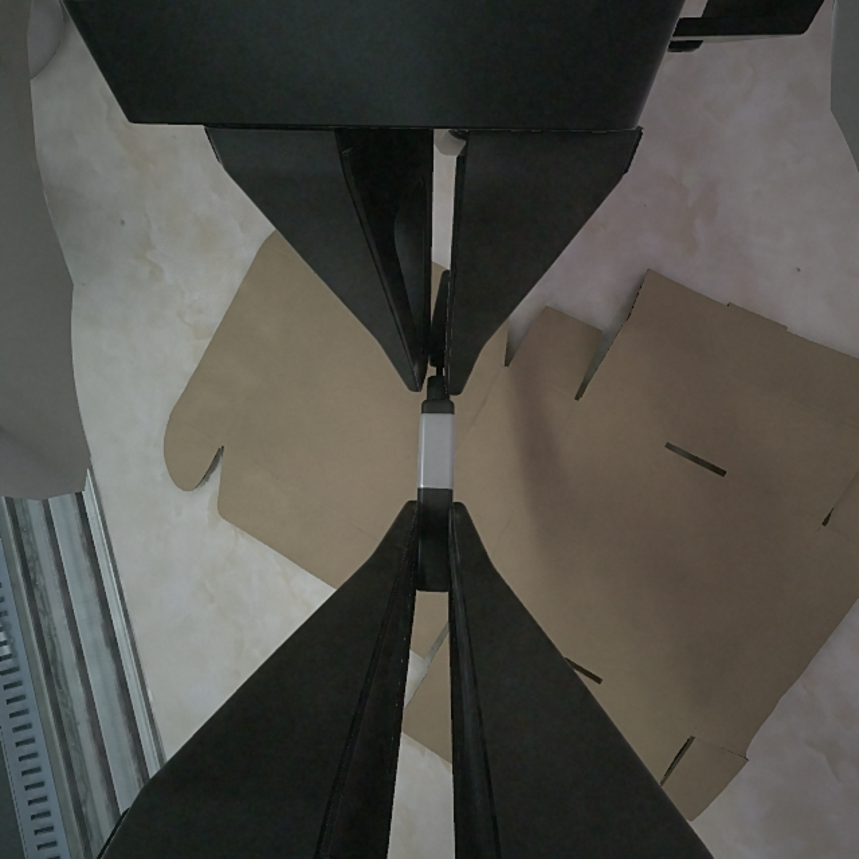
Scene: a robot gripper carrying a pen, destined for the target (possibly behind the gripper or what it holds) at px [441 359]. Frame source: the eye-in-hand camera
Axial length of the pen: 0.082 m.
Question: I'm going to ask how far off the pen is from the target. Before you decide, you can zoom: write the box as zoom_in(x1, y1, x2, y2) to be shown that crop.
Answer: zoom_in(370, 320, 510, 460)
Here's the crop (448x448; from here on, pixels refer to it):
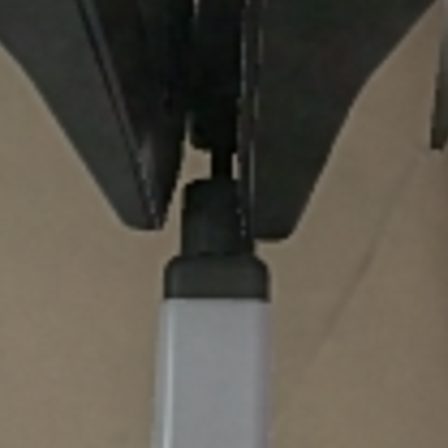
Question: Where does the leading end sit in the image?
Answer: (222, 142)
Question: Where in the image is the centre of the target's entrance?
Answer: (227, 127)
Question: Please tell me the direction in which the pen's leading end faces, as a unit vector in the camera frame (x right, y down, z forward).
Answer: [0.04, -0.97, 0.24]
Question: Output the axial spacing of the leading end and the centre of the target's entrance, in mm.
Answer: 2.0 mm
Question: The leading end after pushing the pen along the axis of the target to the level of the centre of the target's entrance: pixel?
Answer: (225, 129)
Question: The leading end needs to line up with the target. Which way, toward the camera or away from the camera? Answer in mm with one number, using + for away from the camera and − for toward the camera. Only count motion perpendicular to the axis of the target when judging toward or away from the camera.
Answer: -0.4
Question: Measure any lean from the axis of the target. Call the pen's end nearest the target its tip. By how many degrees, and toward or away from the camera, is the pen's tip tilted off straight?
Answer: 3.7 degrees, toward the camera.
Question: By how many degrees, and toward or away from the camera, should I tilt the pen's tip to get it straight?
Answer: 3.7 degrees, away from the camera.
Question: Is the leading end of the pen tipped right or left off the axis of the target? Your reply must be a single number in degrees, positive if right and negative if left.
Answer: -8.2
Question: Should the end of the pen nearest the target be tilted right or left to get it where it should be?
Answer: right
